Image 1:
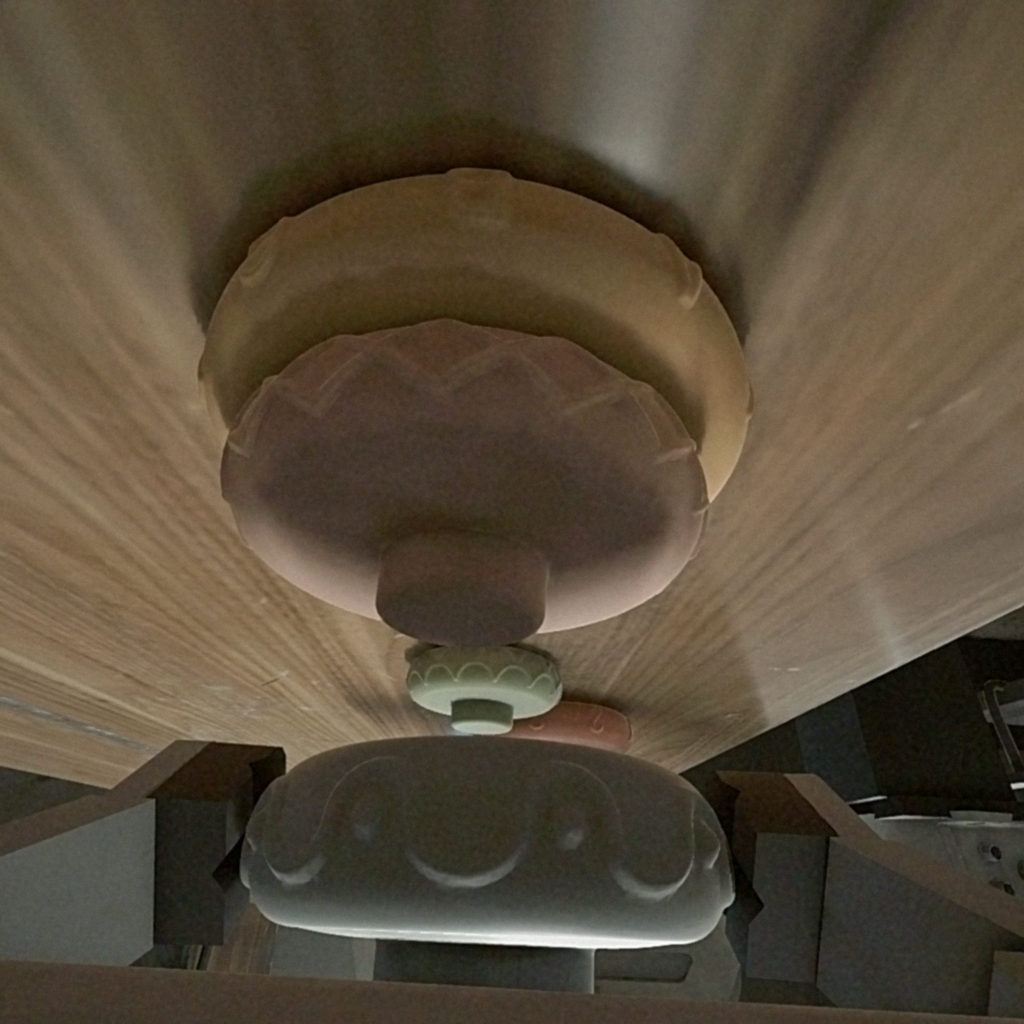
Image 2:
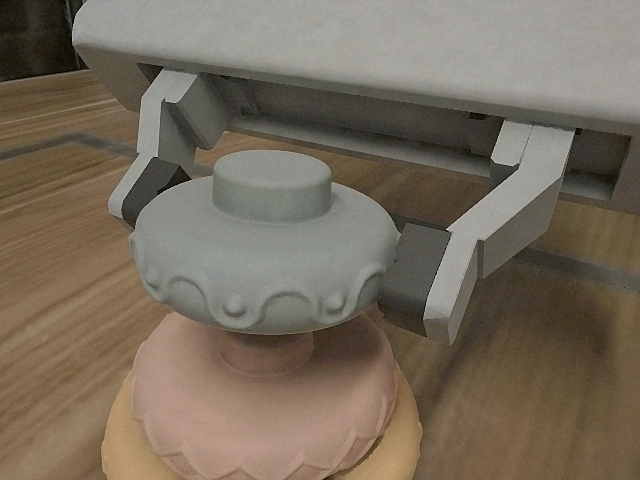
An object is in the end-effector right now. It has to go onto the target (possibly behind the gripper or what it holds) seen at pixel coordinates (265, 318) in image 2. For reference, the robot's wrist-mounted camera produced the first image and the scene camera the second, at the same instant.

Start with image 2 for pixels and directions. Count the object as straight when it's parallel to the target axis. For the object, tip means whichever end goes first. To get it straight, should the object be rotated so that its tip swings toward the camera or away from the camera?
Away from the camera
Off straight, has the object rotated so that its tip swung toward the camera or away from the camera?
Toward the camera
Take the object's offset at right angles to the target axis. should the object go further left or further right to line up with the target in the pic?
further left
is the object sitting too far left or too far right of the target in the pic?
too far right
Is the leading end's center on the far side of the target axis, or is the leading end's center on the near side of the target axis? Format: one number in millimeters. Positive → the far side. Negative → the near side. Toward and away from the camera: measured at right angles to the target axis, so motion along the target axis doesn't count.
-10
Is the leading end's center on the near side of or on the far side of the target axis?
near side
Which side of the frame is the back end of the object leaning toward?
Right
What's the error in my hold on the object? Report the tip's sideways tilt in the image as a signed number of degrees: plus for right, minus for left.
-3°
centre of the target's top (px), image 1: (459, 622)
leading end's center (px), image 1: (493, 784)
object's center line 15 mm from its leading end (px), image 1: (486, 912)
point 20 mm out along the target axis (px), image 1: (446, 765)
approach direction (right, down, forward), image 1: [0.04, -0.85, 0.53]
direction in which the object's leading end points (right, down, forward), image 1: [0.04, -0.80, 0.60]
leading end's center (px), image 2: (269, 271)
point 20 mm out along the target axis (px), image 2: (264, 256)
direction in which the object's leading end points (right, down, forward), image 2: [-0.08, 0.91, 0.41]
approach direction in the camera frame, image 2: [-0.03, 0.88, 0.48]
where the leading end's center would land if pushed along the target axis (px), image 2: (270, 340)
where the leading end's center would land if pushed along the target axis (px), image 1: (501, 640)
